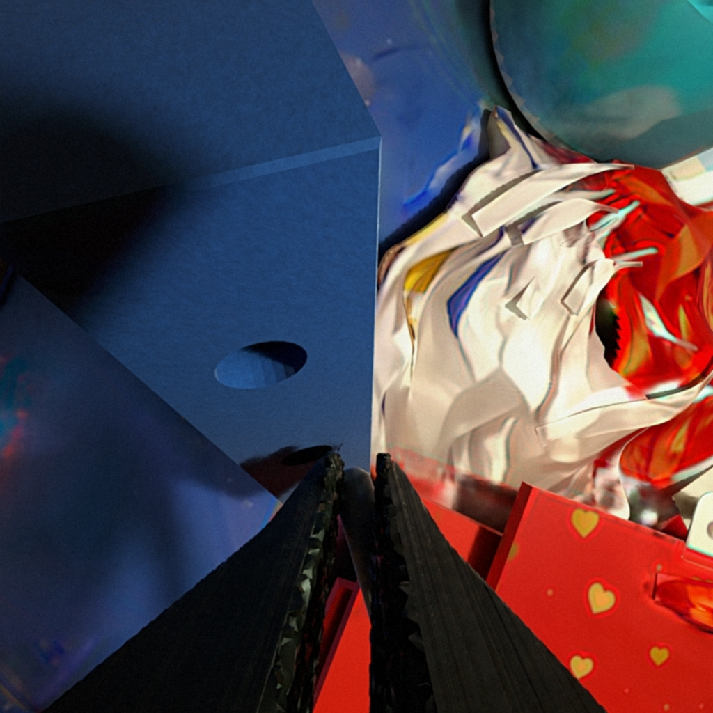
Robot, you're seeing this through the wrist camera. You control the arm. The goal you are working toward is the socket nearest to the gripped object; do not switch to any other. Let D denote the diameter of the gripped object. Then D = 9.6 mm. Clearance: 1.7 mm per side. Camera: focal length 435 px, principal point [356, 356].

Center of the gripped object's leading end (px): [347, 469]
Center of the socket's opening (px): [306, 455]
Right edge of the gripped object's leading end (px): [362, 464]
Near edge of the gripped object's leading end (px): [348, 470]
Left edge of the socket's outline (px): [280, 463]
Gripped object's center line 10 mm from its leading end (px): [359, 511]
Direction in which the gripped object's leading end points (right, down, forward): [-0.29, -0.94, 0.15]
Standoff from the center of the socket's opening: 0.64 cm
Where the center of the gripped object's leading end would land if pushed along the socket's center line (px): [339, 444]
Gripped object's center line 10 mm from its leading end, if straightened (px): [360, 511]
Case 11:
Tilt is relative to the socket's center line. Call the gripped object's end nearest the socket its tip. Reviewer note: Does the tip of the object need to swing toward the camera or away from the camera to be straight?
The tip needs to swing 17.4° away from the camera.
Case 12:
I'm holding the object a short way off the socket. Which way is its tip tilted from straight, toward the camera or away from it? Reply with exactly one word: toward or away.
toward
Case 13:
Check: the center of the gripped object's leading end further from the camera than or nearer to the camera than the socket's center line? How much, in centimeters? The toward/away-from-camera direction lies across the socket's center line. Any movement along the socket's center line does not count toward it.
0.07 cm nearer
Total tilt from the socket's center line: 17.4°
